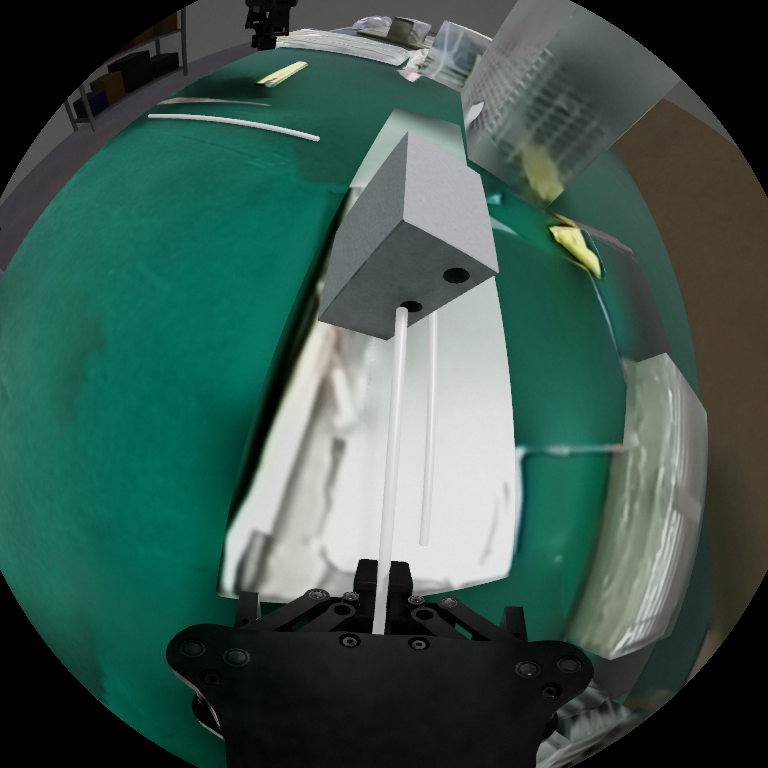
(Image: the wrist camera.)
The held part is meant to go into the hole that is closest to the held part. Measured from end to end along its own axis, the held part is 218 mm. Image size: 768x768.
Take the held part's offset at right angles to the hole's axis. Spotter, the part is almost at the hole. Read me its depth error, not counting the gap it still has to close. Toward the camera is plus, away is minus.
+2.9 mm
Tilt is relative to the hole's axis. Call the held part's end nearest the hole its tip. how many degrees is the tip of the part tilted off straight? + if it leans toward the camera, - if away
+3°
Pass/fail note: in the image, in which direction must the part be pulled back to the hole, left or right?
Right
